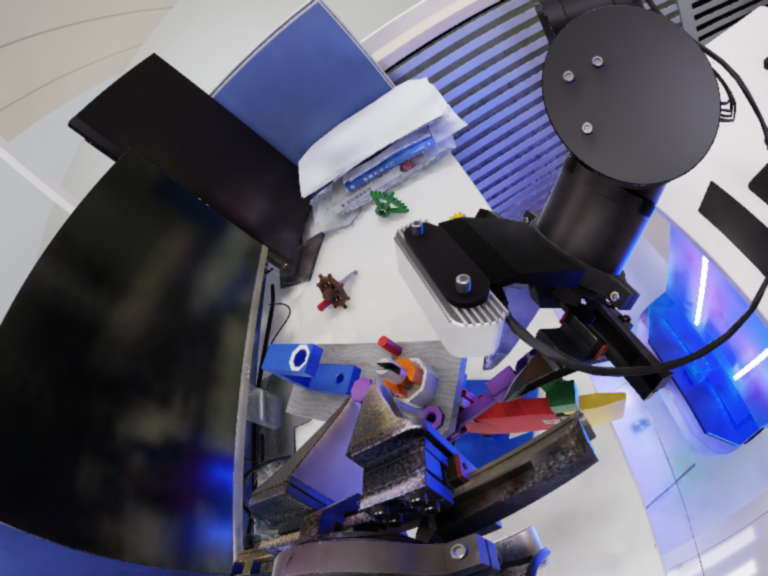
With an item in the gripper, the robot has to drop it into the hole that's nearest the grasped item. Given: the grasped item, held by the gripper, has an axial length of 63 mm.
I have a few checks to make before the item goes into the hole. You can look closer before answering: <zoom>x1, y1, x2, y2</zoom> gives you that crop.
<zoom>370, 360, 470, 460</zoom>
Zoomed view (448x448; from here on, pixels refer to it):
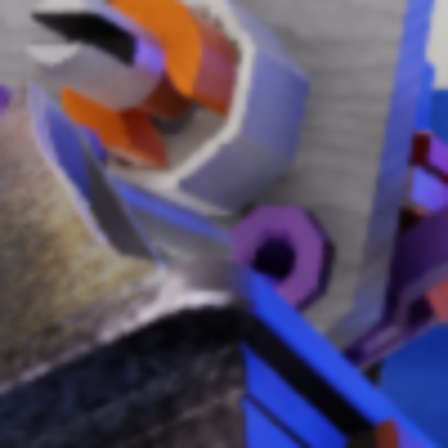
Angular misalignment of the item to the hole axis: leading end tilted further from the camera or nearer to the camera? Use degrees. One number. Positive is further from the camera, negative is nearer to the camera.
1
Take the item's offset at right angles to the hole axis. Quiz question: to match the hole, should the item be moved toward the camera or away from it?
Away from it
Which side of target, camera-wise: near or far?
Near.
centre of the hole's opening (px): x=270, y=259
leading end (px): x=222, y=248
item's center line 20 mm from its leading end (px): x=151, y=217
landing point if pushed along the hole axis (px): x=274, y=270
